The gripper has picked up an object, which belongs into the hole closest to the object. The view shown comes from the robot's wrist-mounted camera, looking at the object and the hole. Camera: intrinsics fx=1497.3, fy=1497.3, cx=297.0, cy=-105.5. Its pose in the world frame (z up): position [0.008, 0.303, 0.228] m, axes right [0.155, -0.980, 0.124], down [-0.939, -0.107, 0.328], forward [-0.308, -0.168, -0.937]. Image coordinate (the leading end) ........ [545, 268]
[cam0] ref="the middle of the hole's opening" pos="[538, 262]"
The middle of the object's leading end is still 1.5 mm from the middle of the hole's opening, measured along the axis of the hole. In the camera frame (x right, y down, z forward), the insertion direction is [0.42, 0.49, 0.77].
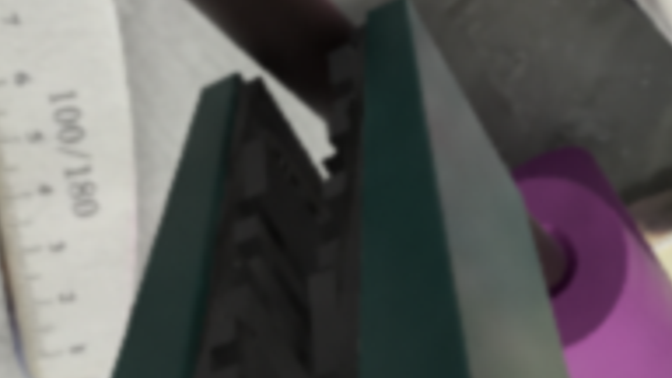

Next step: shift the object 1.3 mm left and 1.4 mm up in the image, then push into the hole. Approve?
Yes. It's already straight, so go ahead.
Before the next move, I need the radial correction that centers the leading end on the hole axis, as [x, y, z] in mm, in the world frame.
[0.3, 1.0, -1.5]
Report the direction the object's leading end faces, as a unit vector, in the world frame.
[-0.62, -0.60, -0.51]
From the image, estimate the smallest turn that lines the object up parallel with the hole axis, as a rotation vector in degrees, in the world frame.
[0, 0, -1]
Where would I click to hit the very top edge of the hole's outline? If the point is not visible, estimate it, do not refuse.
[535, 224]
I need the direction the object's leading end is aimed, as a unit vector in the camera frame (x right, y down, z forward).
[0.43, 0.48, 0.77]
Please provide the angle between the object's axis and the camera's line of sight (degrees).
24°
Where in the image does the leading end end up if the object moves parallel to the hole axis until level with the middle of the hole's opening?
[549, 271]
